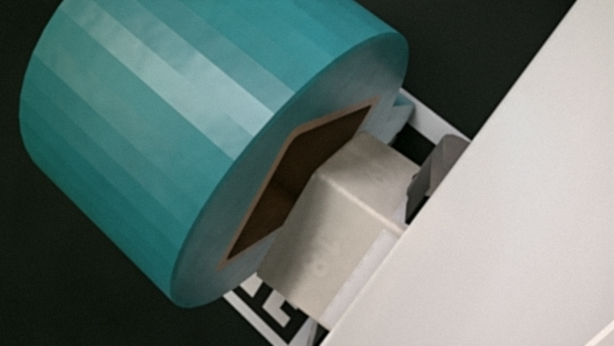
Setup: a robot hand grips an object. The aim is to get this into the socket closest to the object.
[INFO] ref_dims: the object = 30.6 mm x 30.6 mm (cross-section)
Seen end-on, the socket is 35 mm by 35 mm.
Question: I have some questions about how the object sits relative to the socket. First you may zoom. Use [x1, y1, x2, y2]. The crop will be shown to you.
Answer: [120, 16, 450, 346]
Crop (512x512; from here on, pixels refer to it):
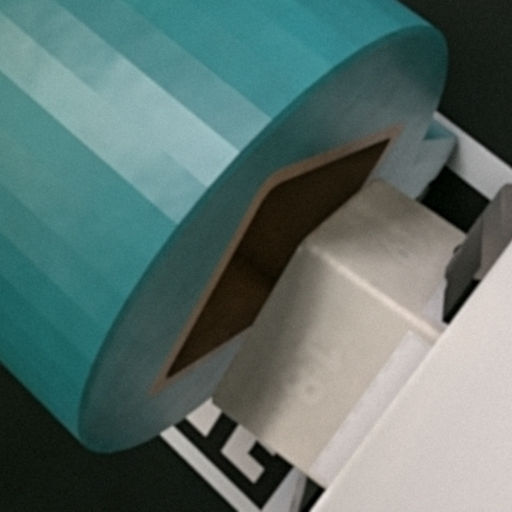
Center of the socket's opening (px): [282, 254]
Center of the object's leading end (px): [295, 283]
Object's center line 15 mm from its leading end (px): [381, 343]
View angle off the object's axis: 83 degrees
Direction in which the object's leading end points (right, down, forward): [-0.81, -0.57, 0.15]
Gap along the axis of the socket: 0.0035 m
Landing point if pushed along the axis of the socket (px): [277, 267]
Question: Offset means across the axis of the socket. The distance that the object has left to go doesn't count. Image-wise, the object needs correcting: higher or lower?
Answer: Higher
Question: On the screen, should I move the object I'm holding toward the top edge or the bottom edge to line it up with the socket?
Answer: top
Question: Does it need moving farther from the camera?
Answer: No.
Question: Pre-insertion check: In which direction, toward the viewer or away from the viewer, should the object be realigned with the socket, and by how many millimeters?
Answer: Toward the viewer, 2.8 mm
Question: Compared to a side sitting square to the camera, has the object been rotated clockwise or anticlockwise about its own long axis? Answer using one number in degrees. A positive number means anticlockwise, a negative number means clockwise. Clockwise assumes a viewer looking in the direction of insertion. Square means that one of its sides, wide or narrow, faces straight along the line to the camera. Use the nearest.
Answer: +32
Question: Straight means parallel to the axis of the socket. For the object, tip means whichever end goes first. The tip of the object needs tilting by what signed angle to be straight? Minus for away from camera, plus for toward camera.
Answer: -6°
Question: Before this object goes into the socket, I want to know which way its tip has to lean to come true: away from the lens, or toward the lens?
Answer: Away from the lens
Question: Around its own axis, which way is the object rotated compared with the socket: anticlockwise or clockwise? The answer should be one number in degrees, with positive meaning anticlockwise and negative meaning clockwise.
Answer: -1
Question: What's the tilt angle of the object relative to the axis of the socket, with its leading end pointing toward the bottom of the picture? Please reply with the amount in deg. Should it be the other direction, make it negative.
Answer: +5
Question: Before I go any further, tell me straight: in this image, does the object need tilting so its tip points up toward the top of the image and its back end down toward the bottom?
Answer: Yes
